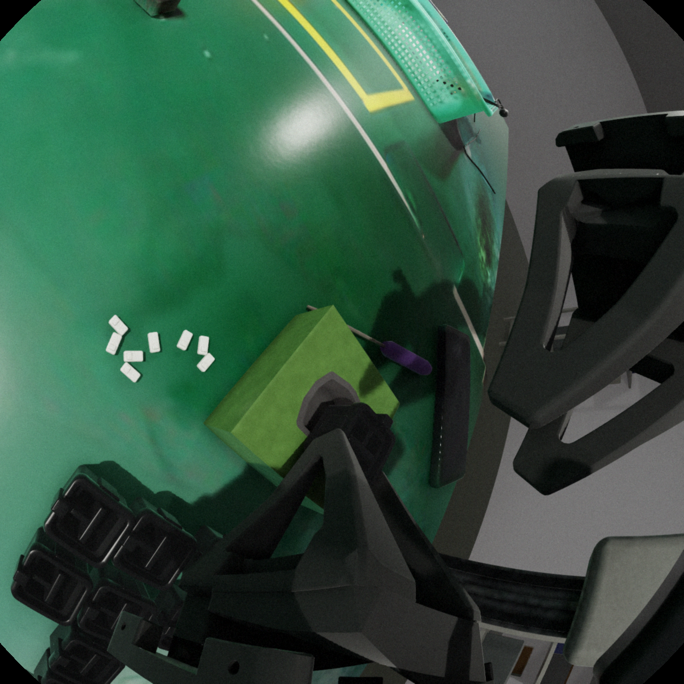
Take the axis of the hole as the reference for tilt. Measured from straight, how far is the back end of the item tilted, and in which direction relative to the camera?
4°, toward the camera

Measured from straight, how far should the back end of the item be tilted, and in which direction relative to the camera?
4°, away from the camera

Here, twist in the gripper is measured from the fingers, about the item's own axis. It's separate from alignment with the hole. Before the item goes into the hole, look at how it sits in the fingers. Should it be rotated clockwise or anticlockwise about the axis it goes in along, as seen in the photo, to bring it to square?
It should be rotated clockwise.

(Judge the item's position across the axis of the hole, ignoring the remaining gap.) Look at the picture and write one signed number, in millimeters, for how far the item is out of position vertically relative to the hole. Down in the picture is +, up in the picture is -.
+11 mm
